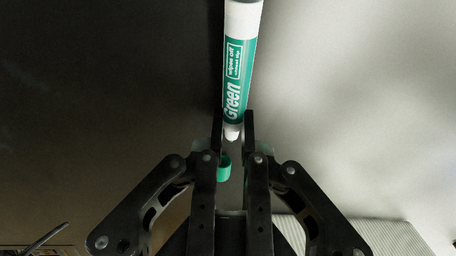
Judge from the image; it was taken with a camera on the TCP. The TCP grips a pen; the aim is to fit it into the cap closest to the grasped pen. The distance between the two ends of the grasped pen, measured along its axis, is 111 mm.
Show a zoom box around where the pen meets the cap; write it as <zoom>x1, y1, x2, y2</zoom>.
<zoom>190, 100, 290, 200</zoom>
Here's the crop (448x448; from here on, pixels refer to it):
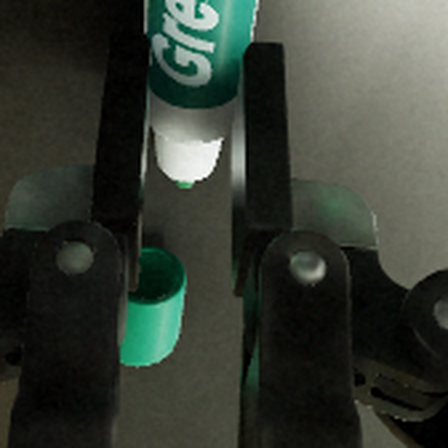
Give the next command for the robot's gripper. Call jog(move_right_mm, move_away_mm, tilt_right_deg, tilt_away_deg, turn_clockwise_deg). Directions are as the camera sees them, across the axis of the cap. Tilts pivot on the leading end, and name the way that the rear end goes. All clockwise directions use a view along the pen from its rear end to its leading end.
jog(-5.7, -3.1, 1, 4, 0)
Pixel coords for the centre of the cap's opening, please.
(147, 274)
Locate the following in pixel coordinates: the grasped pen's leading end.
(184, 182)
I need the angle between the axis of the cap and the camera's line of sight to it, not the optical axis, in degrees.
36°
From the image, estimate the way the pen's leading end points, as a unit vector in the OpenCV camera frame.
[-0.05, 0.67, 0.74]
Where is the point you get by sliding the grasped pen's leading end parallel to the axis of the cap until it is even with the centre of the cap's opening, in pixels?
(175, 265)
